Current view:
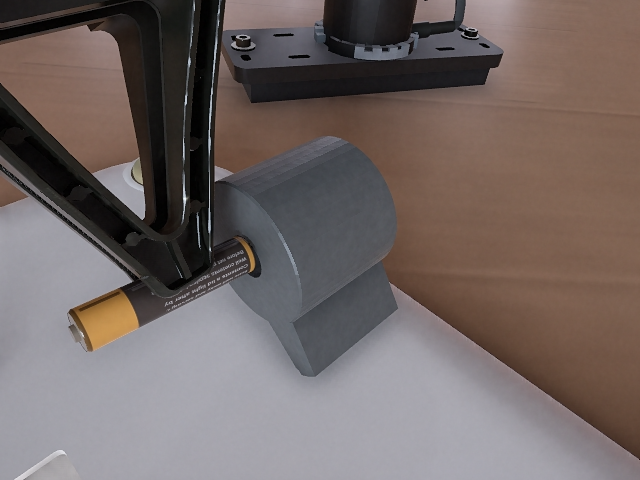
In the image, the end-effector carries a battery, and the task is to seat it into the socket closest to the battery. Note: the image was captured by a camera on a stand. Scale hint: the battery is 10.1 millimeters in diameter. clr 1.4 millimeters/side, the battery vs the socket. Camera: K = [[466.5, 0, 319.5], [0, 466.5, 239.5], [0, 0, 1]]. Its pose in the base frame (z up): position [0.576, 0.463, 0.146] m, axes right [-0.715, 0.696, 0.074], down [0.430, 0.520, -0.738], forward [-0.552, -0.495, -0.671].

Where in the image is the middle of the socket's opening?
(246, 256)
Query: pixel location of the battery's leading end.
(245, 252)
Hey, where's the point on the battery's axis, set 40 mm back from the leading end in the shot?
(94, 324)
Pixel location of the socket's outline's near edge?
(255, 251)
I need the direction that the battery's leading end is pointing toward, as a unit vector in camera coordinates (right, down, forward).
[0.72, -0.37, 0.58]
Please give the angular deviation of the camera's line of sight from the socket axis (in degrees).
65.3°
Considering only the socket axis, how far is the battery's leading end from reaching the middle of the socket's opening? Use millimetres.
1 mm
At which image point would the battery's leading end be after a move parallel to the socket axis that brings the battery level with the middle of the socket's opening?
(249, 251)
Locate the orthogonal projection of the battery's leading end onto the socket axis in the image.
(243, 258)
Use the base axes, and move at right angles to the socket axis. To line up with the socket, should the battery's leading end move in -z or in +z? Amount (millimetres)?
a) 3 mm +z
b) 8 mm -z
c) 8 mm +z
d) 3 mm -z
d
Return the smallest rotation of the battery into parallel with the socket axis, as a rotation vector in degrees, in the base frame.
[0, 4, 1]
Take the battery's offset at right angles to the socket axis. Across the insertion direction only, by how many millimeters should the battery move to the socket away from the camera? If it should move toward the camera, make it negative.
+3 mm
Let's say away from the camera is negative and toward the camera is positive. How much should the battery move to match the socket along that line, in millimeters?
-3 mm
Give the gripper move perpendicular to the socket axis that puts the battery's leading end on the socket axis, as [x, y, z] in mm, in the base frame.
[0.0, -1.4, -3.2]
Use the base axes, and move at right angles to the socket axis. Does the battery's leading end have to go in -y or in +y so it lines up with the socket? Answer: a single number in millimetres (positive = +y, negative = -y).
-1
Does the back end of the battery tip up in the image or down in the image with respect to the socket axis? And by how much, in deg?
up, 3.4°
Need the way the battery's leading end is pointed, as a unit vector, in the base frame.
[-1.00, 0.02, -0.06]
